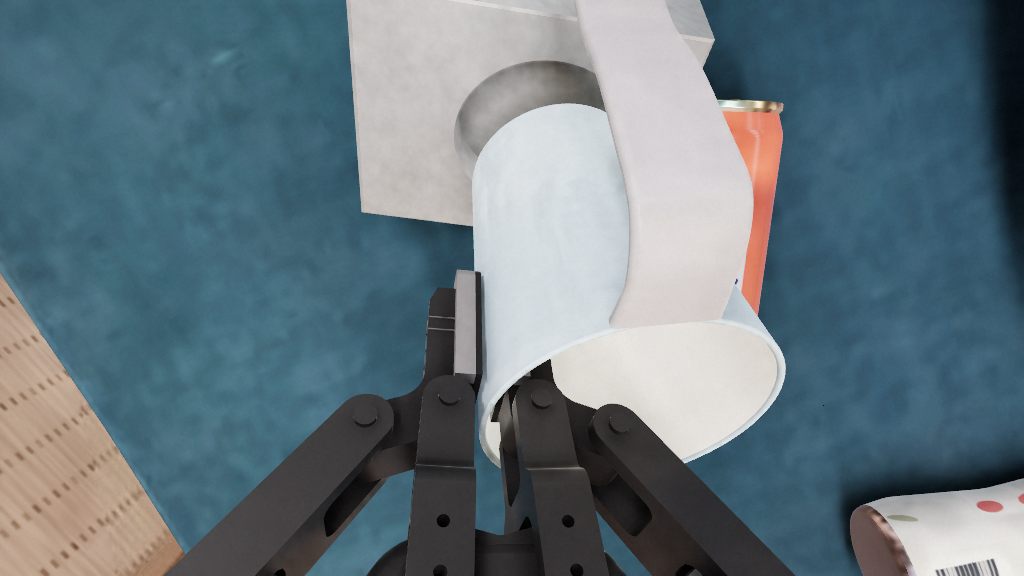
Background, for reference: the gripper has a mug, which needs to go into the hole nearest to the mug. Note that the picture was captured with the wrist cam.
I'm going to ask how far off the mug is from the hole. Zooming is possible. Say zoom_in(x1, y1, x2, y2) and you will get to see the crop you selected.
zoom_in(320, 0, 830, 510)
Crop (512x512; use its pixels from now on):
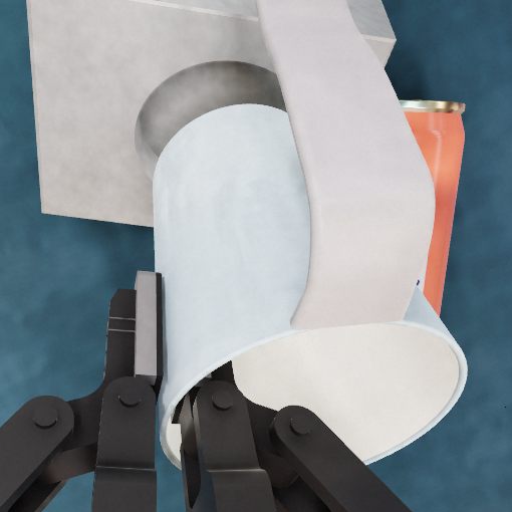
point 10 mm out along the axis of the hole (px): (223, 160)
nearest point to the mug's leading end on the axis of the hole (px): (223, 156)
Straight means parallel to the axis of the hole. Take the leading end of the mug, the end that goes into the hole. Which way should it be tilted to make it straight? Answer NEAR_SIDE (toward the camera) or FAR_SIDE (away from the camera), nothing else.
NEAR_SIDE
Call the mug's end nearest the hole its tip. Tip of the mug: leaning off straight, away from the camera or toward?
Away
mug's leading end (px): (235, 176)
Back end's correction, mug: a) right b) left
b
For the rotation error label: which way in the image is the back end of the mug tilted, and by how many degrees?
Right, 10°
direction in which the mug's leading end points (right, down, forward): [-0.15, -0.73, 0.67]
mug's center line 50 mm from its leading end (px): (265, 271)
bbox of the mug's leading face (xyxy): [153, 102, 316, 238]
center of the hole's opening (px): (223, 144)
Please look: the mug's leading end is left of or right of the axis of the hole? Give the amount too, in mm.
right, 4 mm
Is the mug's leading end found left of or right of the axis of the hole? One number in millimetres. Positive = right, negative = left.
4
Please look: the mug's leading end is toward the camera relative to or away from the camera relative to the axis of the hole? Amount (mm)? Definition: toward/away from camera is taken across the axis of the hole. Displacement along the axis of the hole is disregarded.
away, 10 mm
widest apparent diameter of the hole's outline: 179 px
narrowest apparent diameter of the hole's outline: 149 px
